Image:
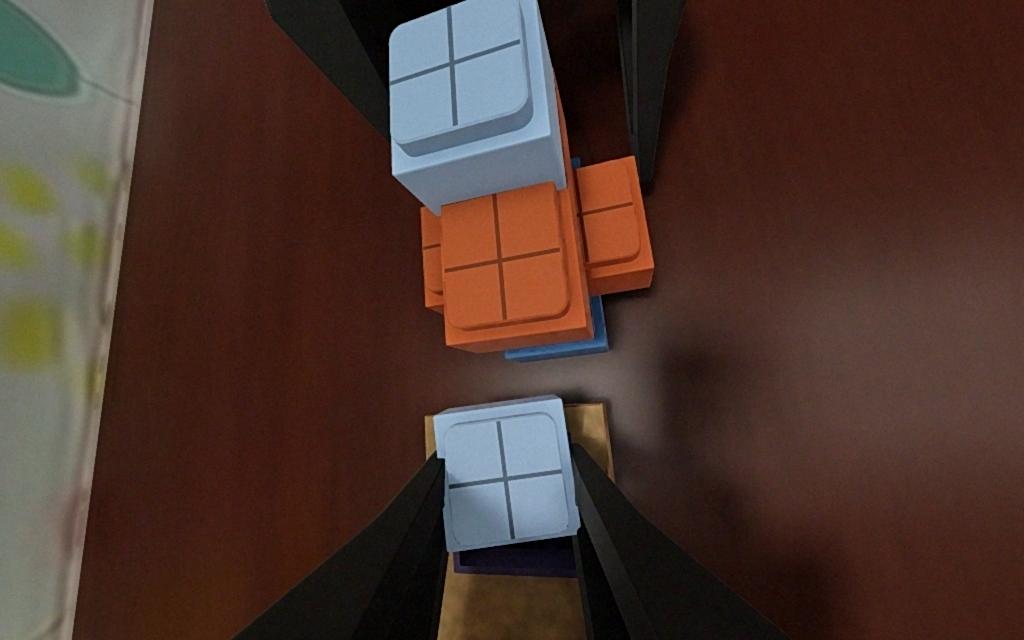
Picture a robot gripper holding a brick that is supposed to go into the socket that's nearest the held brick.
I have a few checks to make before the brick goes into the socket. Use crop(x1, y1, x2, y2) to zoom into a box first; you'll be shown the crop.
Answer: crop(320, 270, 680, 630)
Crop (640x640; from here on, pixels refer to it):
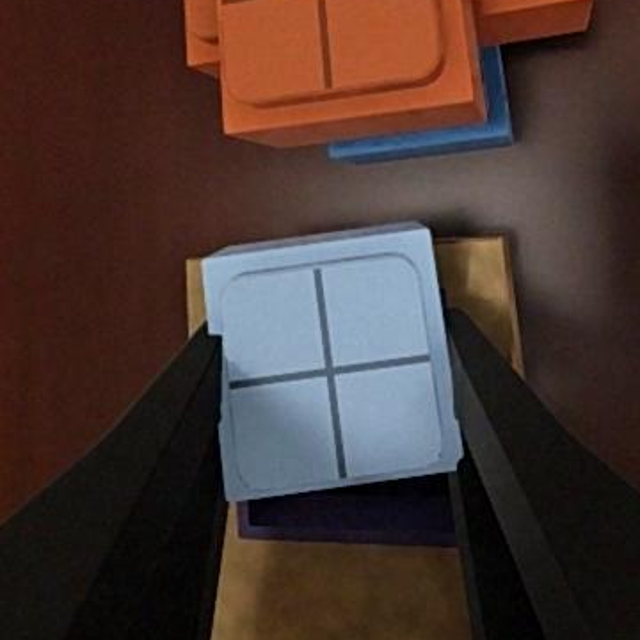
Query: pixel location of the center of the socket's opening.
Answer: (340, 414)
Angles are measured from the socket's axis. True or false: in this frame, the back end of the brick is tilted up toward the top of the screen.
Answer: False
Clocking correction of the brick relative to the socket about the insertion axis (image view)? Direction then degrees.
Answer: CW 3 deg
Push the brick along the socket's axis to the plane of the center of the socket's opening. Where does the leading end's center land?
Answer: (343, 326)
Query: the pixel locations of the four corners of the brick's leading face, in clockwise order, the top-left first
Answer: (224, 246), (415, 220), (445, 421), (246, 449)
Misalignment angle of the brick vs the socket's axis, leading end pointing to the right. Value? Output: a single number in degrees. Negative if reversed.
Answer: -16
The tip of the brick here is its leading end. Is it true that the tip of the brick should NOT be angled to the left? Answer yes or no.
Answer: yes
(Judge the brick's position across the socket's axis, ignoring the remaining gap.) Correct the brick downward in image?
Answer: Yes
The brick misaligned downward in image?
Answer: No
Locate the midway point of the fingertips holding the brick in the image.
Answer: (337, 340)
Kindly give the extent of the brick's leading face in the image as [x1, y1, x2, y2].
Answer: [224, 220, 445, 449]
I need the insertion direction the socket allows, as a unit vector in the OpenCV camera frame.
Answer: [0.27, 0.17, 0.95]
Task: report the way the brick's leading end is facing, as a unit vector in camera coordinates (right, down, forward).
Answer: [0.01, 0.14, 0.99]
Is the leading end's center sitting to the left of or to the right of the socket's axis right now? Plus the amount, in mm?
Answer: right, 0.6 mm
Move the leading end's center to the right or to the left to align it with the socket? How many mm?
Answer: left, 0.6 mm
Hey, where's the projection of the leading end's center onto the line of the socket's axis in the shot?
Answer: (329, 425)
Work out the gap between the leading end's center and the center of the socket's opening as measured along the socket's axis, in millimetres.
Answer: 6.5 mm
